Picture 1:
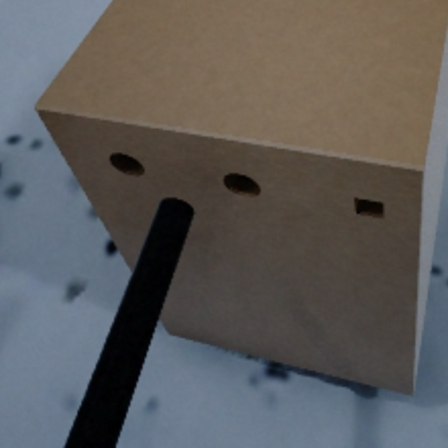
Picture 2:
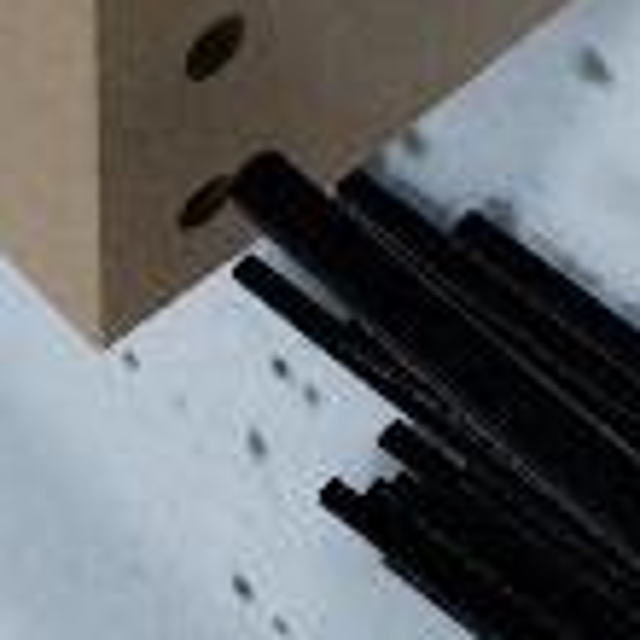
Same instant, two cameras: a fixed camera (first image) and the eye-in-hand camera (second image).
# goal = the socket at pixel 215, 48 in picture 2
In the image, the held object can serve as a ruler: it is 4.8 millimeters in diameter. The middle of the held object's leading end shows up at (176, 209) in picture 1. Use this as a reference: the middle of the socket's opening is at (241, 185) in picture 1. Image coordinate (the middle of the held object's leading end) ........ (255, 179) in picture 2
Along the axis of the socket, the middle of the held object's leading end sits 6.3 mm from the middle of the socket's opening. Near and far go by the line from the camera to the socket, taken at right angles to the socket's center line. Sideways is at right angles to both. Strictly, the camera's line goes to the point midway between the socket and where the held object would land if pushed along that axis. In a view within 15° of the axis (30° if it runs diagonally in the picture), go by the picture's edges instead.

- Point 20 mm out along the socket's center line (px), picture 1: (184, 329)
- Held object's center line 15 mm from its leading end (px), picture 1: (136, 319)
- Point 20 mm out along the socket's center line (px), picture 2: (436, 234)
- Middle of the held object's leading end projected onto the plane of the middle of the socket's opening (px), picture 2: (192, 123)
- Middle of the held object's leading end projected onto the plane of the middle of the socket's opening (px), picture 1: (194, 170)
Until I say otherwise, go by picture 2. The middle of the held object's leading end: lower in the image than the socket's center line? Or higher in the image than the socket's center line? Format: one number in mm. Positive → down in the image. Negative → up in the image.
4.8
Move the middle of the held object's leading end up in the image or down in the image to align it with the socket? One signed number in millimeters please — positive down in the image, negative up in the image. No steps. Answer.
-4.8
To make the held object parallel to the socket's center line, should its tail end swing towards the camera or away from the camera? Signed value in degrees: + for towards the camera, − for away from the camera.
-9
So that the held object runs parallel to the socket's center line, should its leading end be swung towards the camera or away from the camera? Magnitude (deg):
9° towards
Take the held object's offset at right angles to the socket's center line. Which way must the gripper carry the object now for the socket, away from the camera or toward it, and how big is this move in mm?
Toward the camera, 4.9 mm.
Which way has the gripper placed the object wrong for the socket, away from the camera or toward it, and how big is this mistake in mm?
Away from the camera, 4.9 mm.
